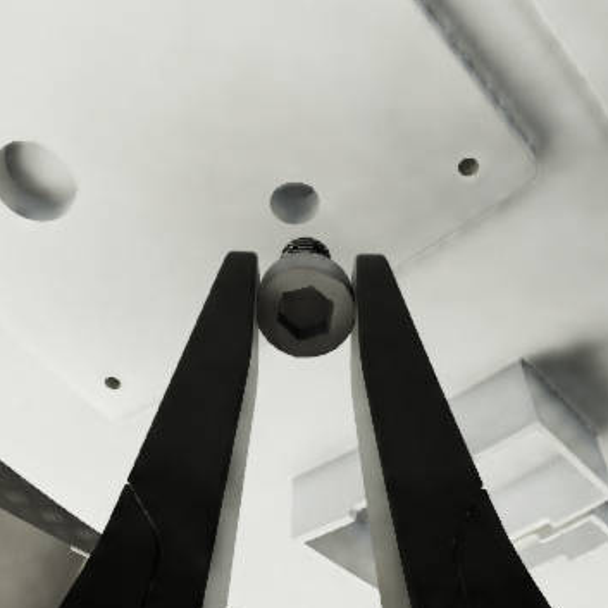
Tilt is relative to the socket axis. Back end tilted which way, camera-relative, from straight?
Toward the camera.
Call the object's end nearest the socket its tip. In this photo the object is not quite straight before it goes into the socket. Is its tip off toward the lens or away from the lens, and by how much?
Away from the lens, 21.1°
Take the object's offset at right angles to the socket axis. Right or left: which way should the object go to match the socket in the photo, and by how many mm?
Left, 2.1 mm
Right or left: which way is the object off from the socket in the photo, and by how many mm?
Right, 2.1 mm
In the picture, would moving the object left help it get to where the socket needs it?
Yes
